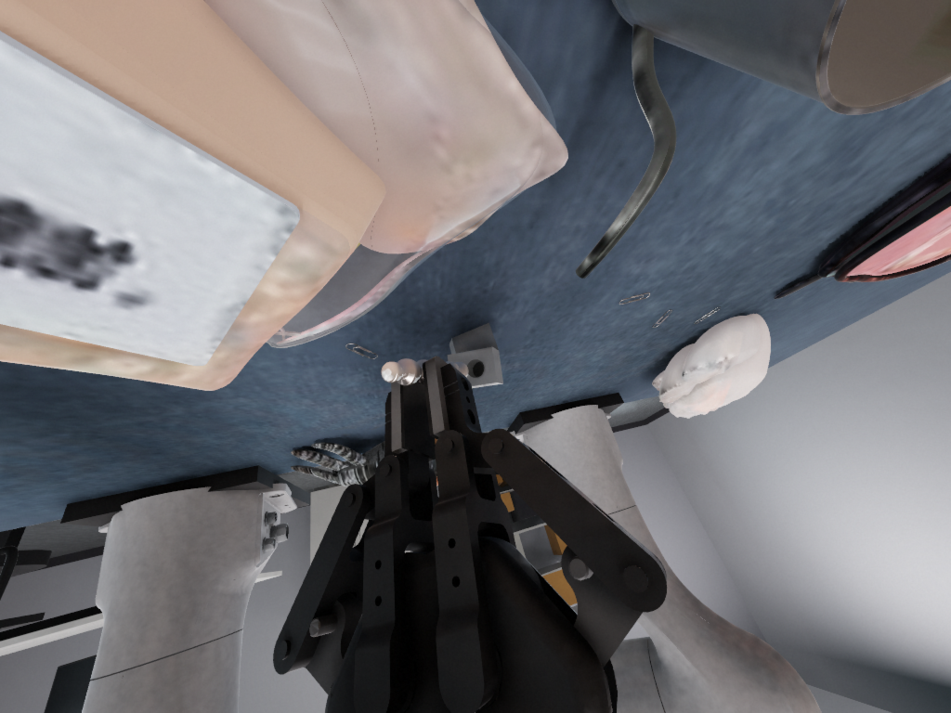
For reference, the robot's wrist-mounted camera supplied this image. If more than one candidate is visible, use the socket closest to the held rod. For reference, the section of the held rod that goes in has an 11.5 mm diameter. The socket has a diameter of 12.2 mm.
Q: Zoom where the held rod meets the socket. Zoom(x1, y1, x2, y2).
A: zoom(440, 320, 540, 420)
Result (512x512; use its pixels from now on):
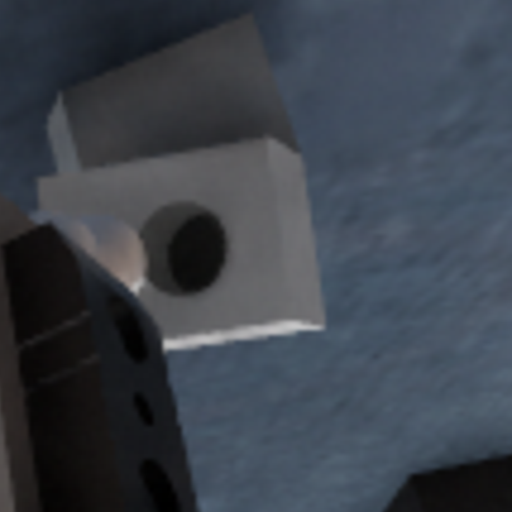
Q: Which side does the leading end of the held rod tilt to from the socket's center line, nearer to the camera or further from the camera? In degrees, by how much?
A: Unclear from this view: somewhere between 17° nearer and 25° further. I'd look again from closer, or from another side.
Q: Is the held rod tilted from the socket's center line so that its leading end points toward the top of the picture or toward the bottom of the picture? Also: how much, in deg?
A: Hard to tell from this view: probably between 21° up and 22° down. I'd look again from closer, or from another side.
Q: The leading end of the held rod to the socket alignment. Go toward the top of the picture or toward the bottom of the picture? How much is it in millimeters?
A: up, 4.0 mm
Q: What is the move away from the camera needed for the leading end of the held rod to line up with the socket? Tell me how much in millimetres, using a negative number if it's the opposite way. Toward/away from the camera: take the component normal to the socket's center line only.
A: -5.4
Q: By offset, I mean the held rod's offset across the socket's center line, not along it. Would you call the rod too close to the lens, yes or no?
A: No
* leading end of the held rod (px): [104, 263]
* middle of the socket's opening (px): [181, 248]
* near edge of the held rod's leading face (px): [147, 273]
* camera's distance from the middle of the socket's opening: 20.7 cm
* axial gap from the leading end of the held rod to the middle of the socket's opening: 12.6 mm
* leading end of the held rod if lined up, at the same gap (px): [152, 240]
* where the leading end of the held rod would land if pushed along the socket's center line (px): [136, 269]
